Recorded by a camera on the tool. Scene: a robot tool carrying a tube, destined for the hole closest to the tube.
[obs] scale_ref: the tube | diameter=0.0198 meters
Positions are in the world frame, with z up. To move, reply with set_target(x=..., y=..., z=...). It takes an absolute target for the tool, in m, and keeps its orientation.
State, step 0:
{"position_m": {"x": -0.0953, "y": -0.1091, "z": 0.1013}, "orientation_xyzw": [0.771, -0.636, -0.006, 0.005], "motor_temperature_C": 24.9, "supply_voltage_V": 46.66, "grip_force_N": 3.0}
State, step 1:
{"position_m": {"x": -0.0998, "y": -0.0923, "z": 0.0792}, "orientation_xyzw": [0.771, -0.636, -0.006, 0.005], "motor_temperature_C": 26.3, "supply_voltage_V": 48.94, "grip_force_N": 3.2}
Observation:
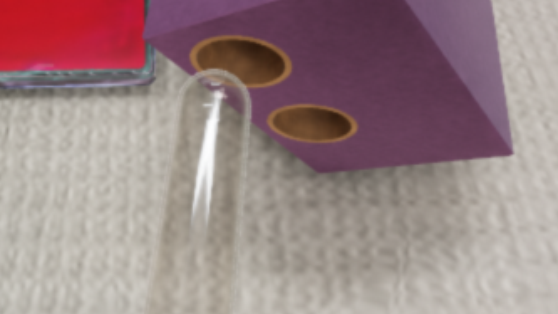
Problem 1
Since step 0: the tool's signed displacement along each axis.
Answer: {"x": -0.0045, "y": 0.0168, "z": -0.0221}
